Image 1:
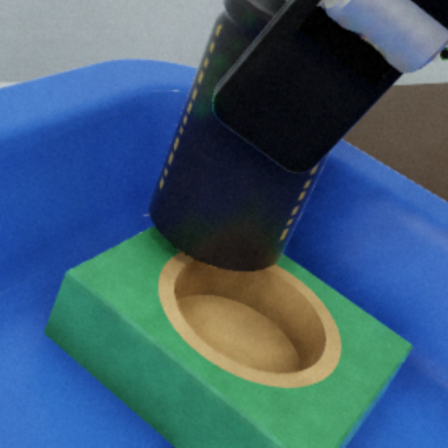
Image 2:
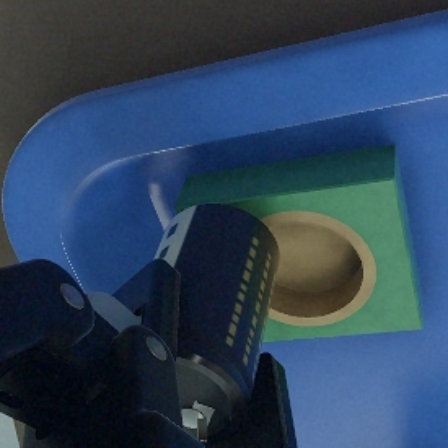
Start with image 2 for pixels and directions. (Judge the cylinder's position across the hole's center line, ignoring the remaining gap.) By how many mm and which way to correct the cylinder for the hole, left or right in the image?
21.3 mm right

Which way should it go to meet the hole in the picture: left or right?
Right

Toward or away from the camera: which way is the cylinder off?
Toward the camera

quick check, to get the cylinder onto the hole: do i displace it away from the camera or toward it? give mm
away from the camera, 3.5 mm

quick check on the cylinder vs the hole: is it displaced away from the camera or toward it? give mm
toward the camera, 3.5 mm
